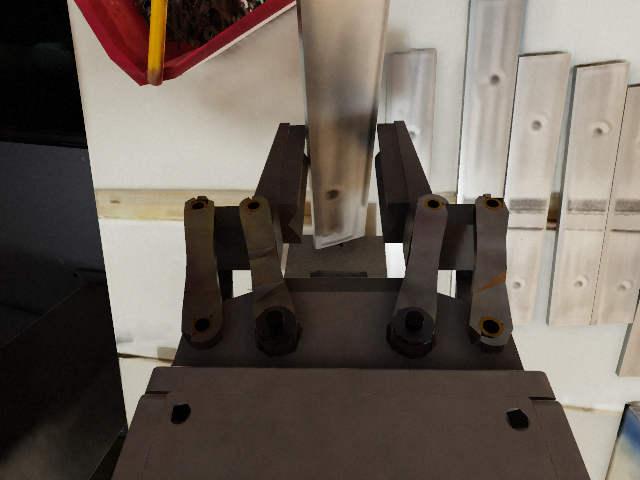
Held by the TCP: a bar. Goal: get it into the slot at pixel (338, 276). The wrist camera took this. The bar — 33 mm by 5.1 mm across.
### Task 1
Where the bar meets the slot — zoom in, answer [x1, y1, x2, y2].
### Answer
[170, 0, 530, 360]
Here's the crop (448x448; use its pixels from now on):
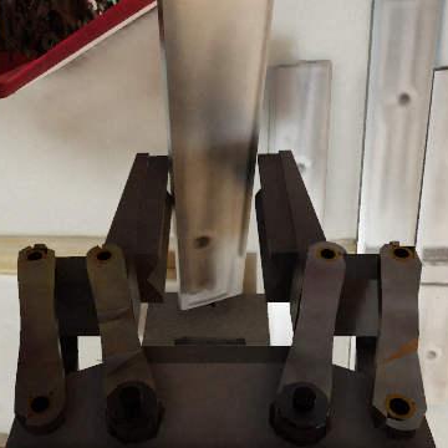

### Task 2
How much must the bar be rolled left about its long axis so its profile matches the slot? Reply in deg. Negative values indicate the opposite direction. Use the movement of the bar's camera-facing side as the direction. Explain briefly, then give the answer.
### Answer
Across its leading end, its midline runs from [180, 307] to [240, 289]
Matched to the slot, that would run from [178, 297] to [243, 299]
So it's rolled about 21° right
Answer: 21

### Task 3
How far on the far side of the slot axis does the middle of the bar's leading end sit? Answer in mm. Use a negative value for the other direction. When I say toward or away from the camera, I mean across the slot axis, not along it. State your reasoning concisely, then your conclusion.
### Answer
Leading end at [210, 298], slot at [209, 343]
Gap along the axis ≈ 13.2 mm
Pushed straight in, it lands at [210, 315]
Its miss has a component of 27.7 px away from the camera
Scale that way ≈ 1.46 px/mm
Offset = 27.7 / 1.46 = 19.0 mm
Answer: 19.0

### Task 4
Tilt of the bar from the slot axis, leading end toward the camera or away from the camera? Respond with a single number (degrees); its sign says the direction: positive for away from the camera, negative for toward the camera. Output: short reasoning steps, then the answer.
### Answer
Leading end at [210, 298]
50 mm back along its center line: [212, 231]
If it were straight, that would be at [210, 219]
The difference has a component of 11.1 px toward the camera
At about 1.41 px/mm, that's 11.1 / 1.41 = 7.9 mm
Its tail end leans asin(7.9 / 50) = 9° that way, so its leading end points away from the camera
Answer: 9

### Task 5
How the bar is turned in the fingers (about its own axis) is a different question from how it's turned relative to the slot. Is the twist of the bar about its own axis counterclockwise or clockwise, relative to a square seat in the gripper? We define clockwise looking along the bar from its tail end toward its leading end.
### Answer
counterclockwise

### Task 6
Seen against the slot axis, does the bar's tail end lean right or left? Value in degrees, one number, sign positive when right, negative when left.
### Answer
1

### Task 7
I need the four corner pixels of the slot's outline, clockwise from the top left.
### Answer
[175, 336], [245, 338], [246, 350], [173, 349]

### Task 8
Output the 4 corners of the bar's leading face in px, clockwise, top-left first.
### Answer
[178, 303], [238, 286], [242, 293], [181, 311]

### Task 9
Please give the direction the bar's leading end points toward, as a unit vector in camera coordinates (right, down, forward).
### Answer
[0.03, 0.58, 0.82]
